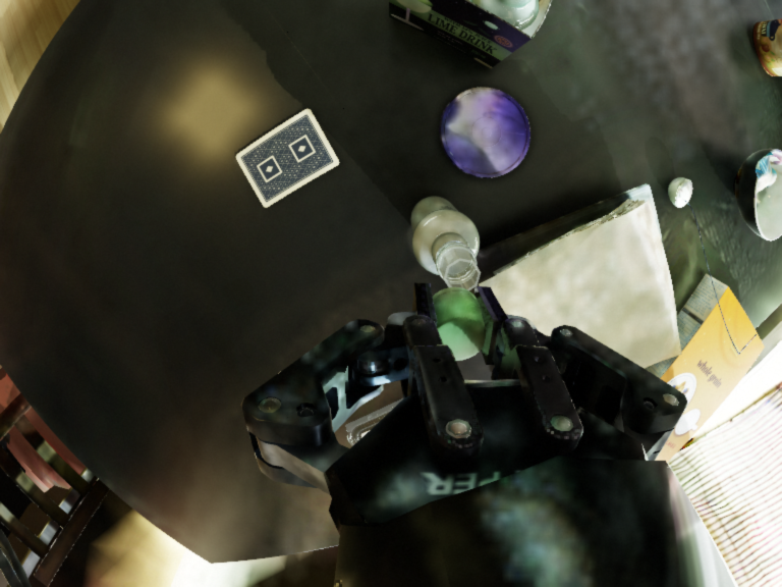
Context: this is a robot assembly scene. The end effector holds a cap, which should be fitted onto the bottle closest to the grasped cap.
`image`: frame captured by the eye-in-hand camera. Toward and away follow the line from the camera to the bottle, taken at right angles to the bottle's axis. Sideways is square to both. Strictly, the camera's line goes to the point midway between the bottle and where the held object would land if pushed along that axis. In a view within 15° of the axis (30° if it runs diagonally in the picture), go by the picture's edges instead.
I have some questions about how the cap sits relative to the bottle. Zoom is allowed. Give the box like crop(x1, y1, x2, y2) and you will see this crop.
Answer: crop(370, 240, 530, 400)
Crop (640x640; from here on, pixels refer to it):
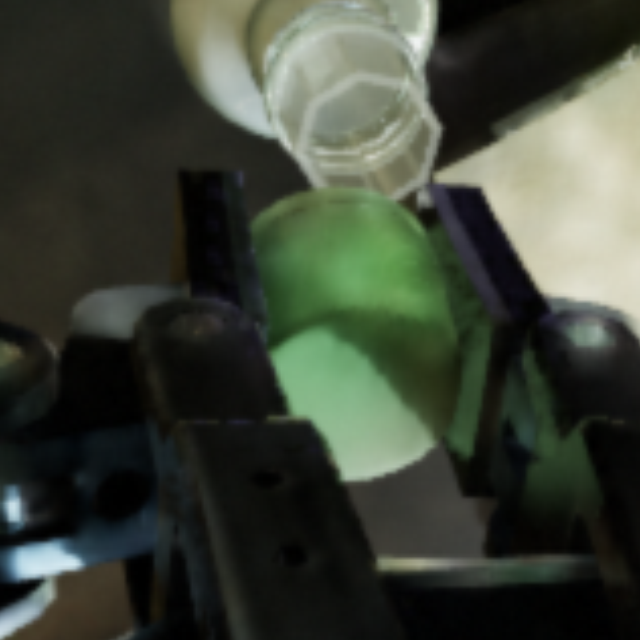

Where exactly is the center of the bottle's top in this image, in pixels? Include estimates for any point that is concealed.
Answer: [368, 142]

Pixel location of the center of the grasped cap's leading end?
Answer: [330, 273]

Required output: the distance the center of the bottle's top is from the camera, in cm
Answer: 19.6 cm

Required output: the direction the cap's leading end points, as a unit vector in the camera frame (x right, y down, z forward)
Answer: [0.03, -0.56, 0.83]

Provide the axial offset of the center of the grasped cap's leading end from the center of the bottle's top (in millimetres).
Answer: 29

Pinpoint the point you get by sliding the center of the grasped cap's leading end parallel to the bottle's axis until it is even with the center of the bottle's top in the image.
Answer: [300, 182]

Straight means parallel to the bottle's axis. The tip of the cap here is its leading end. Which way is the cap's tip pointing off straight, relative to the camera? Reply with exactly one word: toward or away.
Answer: toward

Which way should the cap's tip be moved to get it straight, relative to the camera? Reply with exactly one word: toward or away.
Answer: away

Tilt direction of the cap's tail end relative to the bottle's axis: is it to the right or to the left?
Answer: Left

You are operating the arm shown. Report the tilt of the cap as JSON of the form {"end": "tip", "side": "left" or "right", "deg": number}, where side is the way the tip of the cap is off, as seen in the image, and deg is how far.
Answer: {"end": "tip", "side": "right", "deg": 5.2}

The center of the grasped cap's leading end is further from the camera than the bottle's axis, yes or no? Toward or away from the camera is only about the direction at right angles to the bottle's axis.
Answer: Yes
